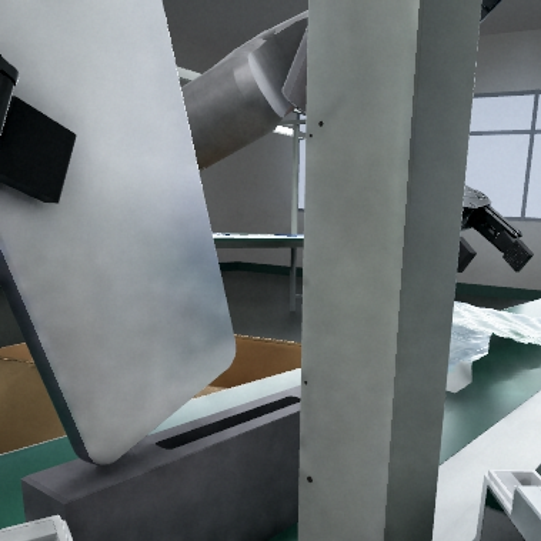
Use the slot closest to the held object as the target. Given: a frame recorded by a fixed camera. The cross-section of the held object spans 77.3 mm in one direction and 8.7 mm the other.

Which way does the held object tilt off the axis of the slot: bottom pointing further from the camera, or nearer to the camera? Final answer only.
further

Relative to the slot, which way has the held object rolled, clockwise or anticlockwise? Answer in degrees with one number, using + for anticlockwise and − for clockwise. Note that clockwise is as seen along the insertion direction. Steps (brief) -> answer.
Across its bottom, its midline runs from (99, 467) to (227, 363)
Matched to the slot, that would run from (89, 462) to (236, 365)
So it's rolled about 9° anticlockwise
So: 9

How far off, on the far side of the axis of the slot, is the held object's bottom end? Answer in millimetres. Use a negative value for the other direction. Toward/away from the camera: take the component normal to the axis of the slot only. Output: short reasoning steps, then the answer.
Bottom at (171, 408), slot at (238, 418)
Gap along the axis ≈ 12.1 mm
Pushed straight in, it lands at (172, 438)
Its miss has a component of 16.5 px nearer to the camera
Scale that way ≈ 0.92 px/mm
Offset = 16.5 / 0.92 = 17.9 mm
So: -17.9

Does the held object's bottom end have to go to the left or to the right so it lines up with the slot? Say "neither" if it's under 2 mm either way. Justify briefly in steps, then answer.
Bottom at (171, 408), slot at (238, 418)
Gap along the axis ≈ 12.1 mm
Pushed straight in, it lands at (172, 438)
Its miss has a component of 66.4 px to the left
Scale that way ≈ 2.58 px/mm
Offset = 66.4 / 2.58 = 25.7 mm
So: right

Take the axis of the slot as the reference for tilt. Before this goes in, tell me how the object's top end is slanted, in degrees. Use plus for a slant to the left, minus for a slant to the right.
+11°

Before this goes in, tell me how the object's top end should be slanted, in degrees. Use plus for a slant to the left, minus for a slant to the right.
-11°

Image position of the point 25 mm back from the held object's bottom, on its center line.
(154, 351)

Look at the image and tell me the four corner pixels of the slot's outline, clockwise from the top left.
(152, 443), (290, 395), (306, 399), (168, 450)

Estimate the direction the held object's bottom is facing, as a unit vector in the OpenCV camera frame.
[0.06, 0.85, 0.52]

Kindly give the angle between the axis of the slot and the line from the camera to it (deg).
69

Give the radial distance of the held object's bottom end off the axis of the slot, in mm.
31.4
